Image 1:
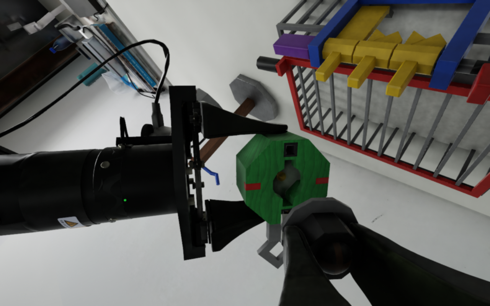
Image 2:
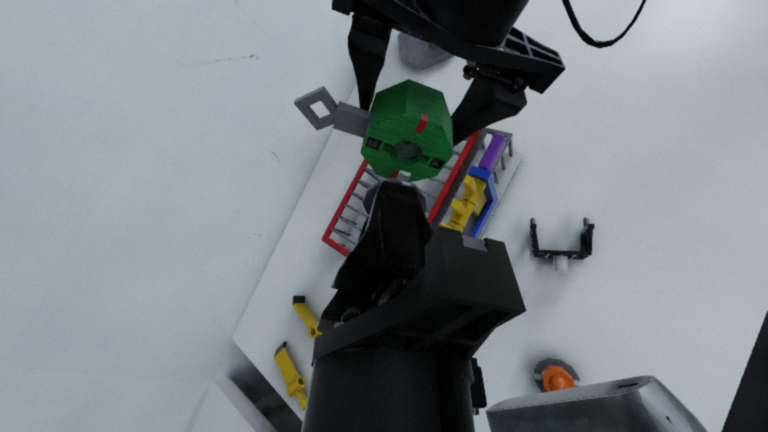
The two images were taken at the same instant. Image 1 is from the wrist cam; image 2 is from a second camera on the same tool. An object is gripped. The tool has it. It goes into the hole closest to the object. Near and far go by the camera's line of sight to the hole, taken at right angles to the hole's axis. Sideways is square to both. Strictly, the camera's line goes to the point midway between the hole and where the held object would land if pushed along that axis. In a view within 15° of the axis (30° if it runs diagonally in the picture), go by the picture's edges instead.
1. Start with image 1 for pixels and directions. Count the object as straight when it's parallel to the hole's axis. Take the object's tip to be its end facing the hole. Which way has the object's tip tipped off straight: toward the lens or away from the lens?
Away from the lens, by 4°.
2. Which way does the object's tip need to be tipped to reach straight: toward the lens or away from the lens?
Toward the lens, by 4°.
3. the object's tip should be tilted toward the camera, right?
yes
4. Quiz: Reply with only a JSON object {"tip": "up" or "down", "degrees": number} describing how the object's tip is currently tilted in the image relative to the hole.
{"tip": "up", "degrees": 9}
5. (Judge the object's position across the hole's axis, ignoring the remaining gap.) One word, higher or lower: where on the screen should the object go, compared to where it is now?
higher
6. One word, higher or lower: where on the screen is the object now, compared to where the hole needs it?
lower
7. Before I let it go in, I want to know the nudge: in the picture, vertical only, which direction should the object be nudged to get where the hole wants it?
Up
